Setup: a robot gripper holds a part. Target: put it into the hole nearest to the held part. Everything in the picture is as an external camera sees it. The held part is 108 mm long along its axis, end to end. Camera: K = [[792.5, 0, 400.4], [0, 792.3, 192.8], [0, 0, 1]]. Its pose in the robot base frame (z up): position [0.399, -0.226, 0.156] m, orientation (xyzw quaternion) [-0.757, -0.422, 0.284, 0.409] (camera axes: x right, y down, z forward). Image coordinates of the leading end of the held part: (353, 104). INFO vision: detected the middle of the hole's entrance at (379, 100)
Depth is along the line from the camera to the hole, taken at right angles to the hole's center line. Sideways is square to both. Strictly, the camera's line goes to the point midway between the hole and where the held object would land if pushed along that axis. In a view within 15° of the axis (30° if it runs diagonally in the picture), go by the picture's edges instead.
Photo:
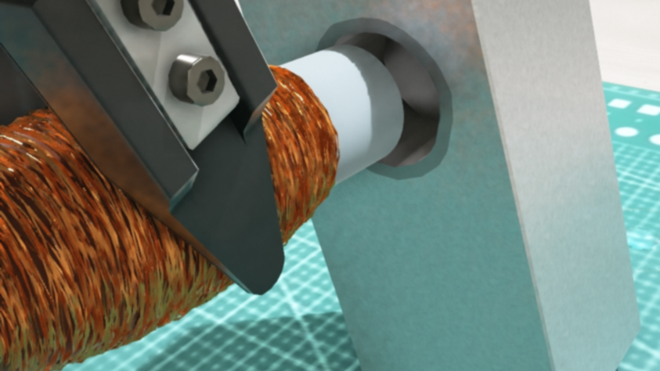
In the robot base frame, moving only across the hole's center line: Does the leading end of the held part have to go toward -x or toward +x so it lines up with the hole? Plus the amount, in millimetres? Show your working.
Move toward the bottom of the picture ≈ 2.2 mm, along [0.51, 0.26, -0.82]
Move further from the camera ≈ -2.6 mm, along [-0.73, -0.37, -0.57]
x: 2.2 × 0.51 + -2.6 × -0.73 = 3.0 mm
=> 3.0 mm +x

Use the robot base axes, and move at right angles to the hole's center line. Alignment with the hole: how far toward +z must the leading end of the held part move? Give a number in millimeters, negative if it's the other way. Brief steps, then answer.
Move toward the bottom of the picture ≈ 2.2 mm, along [0.51, 0.26, -0.82]
Move further from the camera ≈ -2.6 mm, along [-0.73, -0.37, -0.57]
z: 2.2 × -0.82 + -2.6 × -0.57 = -0.3 mm
=> -0.3

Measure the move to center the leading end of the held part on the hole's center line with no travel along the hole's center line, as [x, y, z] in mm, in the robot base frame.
[3.0, 1.6, -0.3]

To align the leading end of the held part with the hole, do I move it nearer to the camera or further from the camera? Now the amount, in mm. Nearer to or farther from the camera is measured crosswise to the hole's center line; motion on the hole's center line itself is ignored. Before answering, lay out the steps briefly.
Leading end at (353, 104), hole at (379, 100)
Gap along the axis ≈ 4.1 mm
Pushed straight in, it lands at (365, 97)
Its miss has a component of 9.2 px further from the camera
Scale that way ≈ 3.49 px/mm
Offset = 9.2 / 3.49 = 2.6 mm
=> 2.6 mm nearer

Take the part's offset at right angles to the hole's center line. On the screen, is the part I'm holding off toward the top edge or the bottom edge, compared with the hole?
top

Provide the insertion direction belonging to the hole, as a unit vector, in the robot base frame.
[-0.46, 0.89, 0.00]

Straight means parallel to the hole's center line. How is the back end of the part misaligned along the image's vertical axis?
Tilted up

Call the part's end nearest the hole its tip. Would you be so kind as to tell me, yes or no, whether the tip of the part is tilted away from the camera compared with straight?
Yes

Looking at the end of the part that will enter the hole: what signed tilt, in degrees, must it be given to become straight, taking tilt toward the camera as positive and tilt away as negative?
3°
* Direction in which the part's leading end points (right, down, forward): [0.57, -0.36, 0.74]
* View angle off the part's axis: 42°
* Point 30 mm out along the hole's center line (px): (282, 164)
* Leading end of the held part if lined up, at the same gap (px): (367, 108)
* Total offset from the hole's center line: 3.4 mm
